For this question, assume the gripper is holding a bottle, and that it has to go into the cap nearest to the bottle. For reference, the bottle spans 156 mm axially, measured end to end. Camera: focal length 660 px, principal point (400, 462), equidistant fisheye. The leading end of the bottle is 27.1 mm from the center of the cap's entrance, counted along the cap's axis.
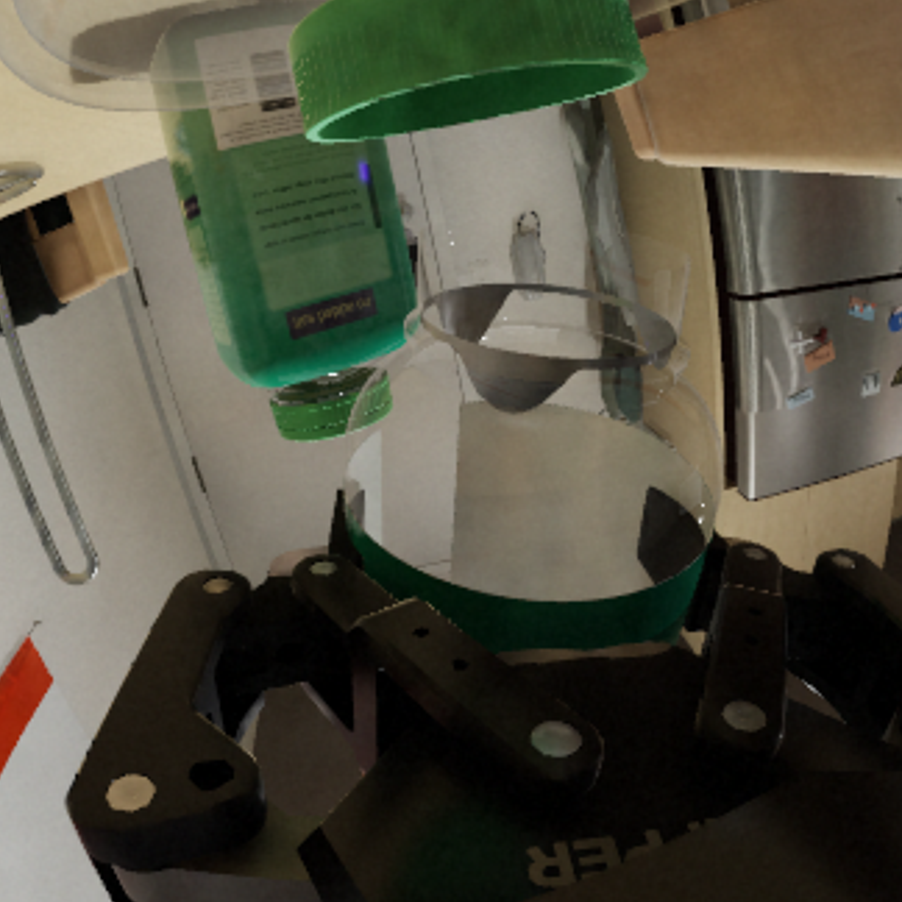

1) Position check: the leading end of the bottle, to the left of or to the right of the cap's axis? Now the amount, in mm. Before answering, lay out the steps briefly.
Leading end at (555, 239), cap at (475, 100)
Gap along the axis ≈ 27.1 mm
Pushed straight in, it lands at (528, 95)
Its miss has a component of 52.0 px right
Scale that way ≈ 5.67 px/mm
Offset = 52.0 / 5.67 = 9.2 mm
So: Right, 9.2 mm

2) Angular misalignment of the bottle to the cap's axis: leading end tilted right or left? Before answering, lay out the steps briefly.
Leading end at (555, 239)
50 mm back along its center line: (532, 475)
If it were straight, that would be at (587, 483)
The difference has a component of 53.4 px left
At about 4.73 px/mm, that's 53.4 / 4.73 = 11.3 mm
Its tail end leans asin(11.3 / 50) = 13° that way, so its leading end points right
So: Right

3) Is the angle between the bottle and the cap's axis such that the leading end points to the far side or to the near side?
Near side

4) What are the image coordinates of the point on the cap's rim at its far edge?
(484, 116)

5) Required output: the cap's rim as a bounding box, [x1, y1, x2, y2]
[315, 62, 636, 135]

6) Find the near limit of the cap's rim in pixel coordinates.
(461, 75)

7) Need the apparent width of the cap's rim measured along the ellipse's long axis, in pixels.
326 px

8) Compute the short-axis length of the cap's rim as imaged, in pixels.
44 px

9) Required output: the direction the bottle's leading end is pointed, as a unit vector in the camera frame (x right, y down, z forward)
[0.00, -0.87, -0.49]
